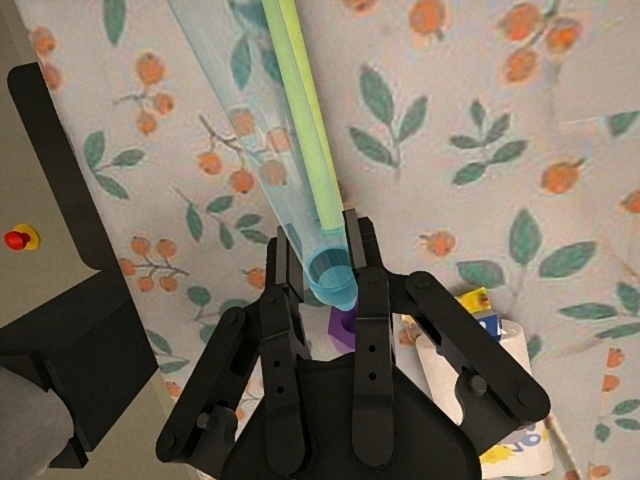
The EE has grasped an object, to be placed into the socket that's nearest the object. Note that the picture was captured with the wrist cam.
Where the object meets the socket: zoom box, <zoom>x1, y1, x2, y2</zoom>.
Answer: <zoom>260, 220, 430, 390</zoom>
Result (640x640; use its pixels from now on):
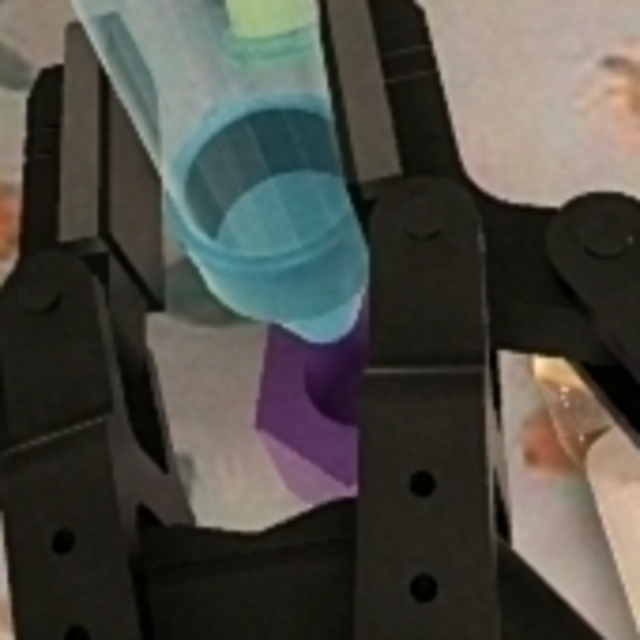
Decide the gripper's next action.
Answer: Shift the object 2.6 mm right. Then slide it straight in.
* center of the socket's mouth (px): (361, 371)
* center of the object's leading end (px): (326, 316)
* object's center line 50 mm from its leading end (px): (256, 143)
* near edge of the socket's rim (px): (380, 423)
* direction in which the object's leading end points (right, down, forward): [0.26, 0.65, 0.71]
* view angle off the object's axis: 32°
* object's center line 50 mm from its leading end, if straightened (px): (260, 140)
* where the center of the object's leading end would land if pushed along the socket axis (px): (348, 377)
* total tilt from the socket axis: 1°
